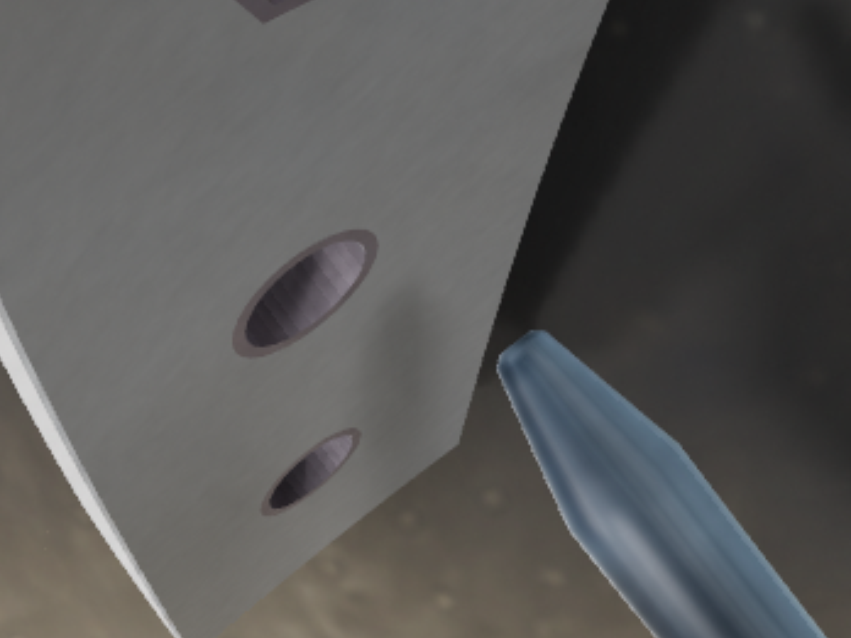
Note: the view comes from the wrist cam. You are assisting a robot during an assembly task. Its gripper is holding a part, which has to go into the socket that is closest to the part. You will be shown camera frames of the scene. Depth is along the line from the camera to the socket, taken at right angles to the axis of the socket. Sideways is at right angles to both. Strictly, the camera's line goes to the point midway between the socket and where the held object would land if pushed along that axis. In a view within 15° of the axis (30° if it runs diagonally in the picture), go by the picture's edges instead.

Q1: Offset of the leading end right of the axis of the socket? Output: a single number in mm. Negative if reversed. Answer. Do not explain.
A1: +14
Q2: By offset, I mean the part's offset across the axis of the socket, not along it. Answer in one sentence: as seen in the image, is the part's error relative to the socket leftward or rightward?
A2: Its error is rightward.
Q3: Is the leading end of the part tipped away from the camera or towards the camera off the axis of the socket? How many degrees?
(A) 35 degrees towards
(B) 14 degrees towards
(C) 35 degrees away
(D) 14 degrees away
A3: B
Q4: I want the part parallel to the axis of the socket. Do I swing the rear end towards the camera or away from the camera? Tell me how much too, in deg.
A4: 14 degrees towards
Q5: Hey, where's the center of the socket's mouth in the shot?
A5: [305, 294]
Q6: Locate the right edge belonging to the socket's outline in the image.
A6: [363, 246]
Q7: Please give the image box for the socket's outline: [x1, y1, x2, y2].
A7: [245, 240, 365, 346]
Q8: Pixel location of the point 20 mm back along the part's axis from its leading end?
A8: [628, 492]
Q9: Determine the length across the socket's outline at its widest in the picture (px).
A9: 149
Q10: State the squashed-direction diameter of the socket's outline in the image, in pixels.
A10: 57
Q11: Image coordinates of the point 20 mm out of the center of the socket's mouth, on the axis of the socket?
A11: [408, 429]
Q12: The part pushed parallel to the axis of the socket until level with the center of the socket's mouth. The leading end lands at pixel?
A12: [400, 197]
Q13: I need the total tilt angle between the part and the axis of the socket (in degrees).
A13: 14
